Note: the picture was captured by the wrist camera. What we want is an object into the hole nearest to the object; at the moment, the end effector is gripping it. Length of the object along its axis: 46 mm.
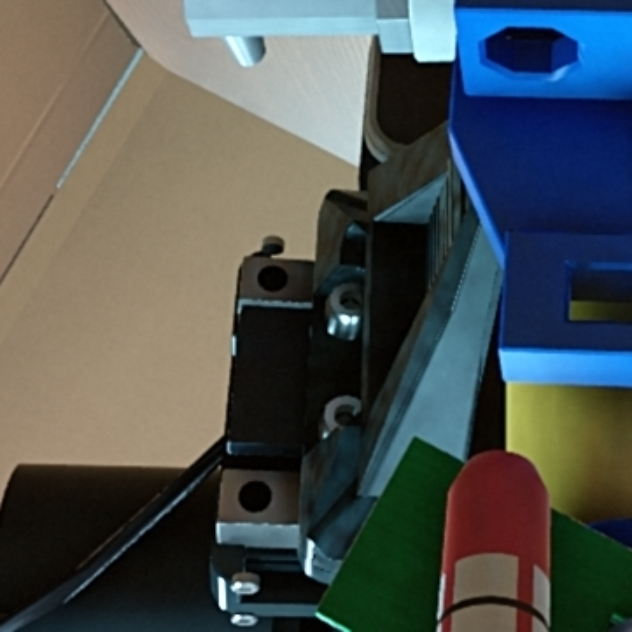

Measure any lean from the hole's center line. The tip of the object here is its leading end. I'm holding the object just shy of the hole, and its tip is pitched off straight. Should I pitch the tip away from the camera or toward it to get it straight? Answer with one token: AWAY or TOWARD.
TOWARD
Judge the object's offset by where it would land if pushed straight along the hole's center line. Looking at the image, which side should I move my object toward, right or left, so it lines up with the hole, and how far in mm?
Right, 1.5 mm
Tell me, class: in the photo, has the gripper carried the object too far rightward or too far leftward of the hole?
It has carried it too far leftward.
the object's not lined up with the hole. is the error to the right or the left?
to the left
